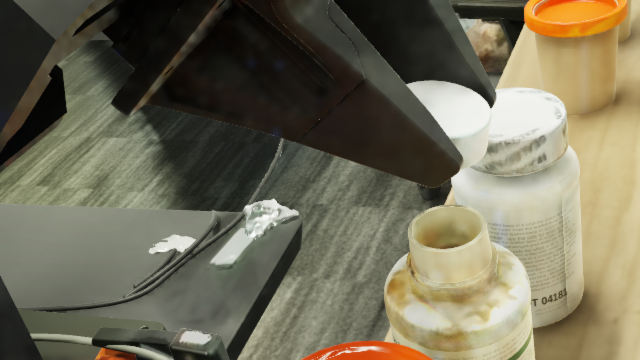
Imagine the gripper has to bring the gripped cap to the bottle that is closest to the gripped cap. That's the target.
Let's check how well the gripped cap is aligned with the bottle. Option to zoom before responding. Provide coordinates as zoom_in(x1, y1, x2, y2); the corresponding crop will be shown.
zoom_in(340, 70, 550, 280)
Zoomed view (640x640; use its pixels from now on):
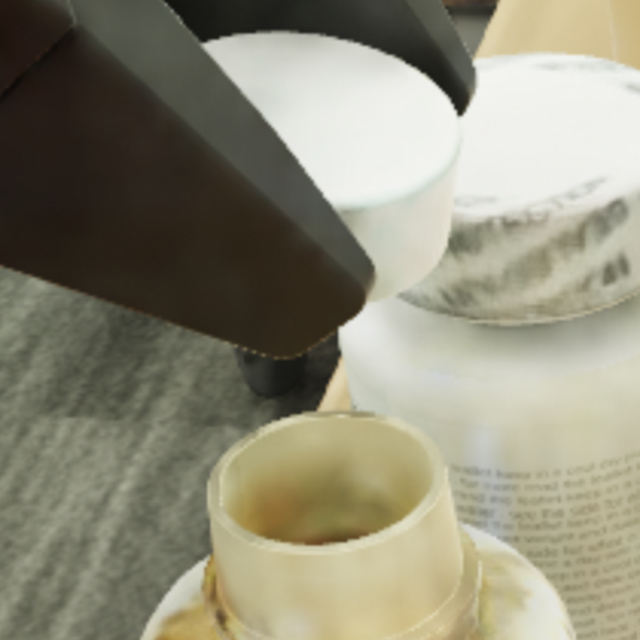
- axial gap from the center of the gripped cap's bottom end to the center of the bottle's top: 28 mm
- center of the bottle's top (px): (325, 477)
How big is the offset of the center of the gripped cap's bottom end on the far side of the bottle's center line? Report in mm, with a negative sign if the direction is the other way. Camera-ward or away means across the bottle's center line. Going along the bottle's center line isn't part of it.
0
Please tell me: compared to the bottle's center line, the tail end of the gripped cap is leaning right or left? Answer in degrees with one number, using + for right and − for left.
14
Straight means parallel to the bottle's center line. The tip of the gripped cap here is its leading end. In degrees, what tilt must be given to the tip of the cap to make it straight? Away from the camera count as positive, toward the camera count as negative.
-5°
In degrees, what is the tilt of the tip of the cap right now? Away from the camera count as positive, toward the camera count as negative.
+5°
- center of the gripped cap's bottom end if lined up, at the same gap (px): (287, 215)
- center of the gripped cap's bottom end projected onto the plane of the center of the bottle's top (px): (324, 479)
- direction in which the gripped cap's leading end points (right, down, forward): [-0.04, 0.79, 0.62]
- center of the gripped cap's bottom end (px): (286, 217)
